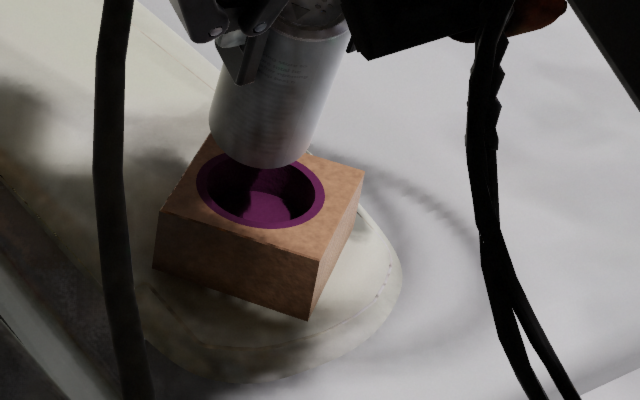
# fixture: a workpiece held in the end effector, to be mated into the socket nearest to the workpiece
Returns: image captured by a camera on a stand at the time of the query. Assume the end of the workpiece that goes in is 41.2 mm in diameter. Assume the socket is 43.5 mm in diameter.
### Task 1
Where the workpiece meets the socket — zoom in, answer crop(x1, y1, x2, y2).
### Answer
crop(70, 0, 460, 390)
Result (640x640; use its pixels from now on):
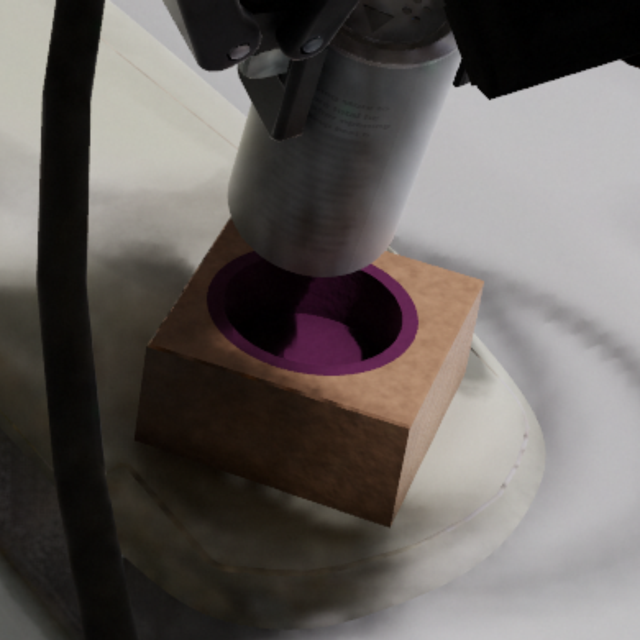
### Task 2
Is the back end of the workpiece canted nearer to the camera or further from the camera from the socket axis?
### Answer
nearer
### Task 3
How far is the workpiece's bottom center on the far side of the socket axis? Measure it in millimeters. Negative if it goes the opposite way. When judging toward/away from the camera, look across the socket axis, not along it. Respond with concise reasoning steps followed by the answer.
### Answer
Bottom at (313, 203), socket at (313, 309)
Gap along the axis ≈ 27.1 mm
Pushed straight in, it lands at (298, 294)
Its miss has a component of 11.8 px further from the camera
Scale that way ≈ 2.47 px/mm
Offset = 11.8 / 2.47 = 4.8 mm
Answer: 4.8
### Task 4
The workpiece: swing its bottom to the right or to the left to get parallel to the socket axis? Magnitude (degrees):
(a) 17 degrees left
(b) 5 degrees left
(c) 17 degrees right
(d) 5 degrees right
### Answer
d
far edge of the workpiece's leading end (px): (328, 133)
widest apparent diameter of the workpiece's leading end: 175 px
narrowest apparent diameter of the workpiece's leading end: 143 px
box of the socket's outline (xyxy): [222, 255, 402, 365]
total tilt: 22 degrees
